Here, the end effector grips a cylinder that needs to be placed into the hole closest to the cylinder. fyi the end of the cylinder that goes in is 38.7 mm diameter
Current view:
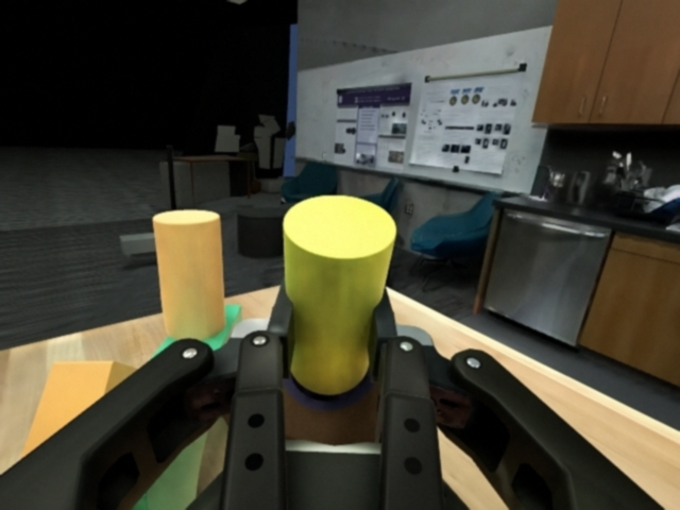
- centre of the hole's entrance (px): (330, 360)
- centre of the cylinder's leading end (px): (329, 356)
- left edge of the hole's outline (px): (287, 367)
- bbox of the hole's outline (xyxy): [289, 326, 372, 401]
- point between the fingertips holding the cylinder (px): (333, 296)
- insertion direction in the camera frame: [0.07, 0.77, 0.63]
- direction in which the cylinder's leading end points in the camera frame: [-0.07, 0.78, 0.62]
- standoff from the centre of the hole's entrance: 6.7 mm
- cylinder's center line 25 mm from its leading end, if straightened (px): (324, 322)
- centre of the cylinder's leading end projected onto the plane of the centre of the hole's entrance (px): (330, 364)

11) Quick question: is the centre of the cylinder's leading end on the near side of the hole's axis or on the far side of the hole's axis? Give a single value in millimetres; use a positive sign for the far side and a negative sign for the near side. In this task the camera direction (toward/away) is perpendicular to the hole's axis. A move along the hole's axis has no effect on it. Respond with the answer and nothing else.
-2.6

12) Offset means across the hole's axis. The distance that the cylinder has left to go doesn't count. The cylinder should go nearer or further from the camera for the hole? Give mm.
Further, 2.6 mm.

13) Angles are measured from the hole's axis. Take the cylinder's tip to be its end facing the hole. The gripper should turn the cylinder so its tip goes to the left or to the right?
So the tip goes to the right.

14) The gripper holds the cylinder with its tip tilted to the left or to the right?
The tip is tilted to the left.
